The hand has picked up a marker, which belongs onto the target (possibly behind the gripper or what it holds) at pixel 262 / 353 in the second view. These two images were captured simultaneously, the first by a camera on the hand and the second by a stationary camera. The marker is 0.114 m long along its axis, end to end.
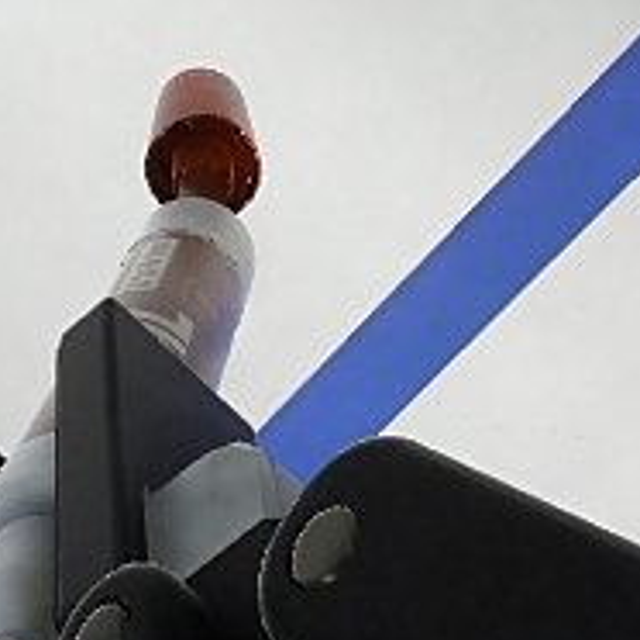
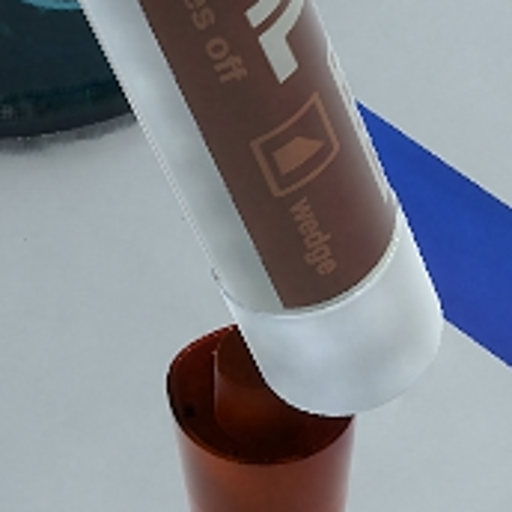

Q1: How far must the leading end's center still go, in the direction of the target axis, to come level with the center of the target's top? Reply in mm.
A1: 5.1 mm
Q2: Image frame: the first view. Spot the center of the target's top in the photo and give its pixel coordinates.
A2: (203, 188)
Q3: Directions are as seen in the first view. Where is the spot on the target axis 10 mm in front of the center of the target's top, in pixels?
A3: (203, 222)
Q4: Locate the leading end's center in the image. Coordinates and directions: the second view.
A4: (349, 336)
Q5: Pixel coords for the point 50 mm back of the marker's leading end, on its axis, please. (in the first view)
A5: (137, 389)
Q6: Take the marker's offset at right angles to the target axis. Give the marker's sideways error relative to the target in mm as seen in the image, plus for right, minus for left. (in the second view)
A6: +8.2 mm
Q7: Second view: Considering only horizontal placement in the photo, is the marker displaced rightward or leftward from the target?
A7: It's displaced rightward.
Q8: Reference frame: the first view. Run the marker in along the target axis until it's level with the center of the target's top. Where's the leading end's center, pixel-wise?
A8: (196, 237)
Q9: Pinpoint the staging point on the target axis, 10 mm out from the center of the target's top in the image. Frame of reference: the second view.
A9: (260, 283)
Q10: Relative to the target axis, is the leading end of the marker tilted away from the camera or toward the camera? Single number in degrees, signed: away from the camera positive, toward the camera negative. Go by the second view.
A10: 6
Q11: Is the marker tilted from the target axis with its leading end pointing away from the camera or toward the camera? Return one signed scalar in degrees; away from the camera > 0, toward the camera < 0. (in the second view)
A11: 6
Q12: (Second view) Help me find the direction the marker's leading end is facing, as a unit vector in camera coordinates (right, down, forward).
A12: [0.33, 0.60, 0.73]
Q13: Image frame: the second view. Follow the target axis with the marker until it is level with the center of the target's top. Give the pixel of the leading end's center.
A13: (349, 371)
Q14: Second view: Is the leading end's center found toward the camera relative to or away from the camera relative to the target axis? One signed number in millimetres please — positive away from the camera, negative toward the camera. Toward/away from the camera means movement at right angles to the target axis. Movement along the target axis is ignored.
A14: -2.3
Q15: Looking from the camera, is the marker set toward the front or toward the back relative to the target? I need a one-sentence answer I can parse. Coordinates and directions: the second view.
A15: It is set toward the front.
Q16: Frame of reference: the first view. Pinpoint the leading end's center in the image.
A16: (196, 255)
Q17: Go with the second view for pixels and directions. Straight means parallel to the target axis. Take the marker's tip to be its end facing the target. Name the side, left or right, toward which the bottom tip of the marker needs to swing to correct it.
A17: left
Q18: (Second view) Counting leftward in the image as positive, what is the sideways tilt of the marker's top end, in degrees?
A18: 14°
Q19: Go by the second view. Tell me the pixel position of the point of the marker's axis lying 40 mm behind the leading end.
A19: (230, 72)
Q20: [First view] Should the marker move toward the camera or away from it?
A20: toward
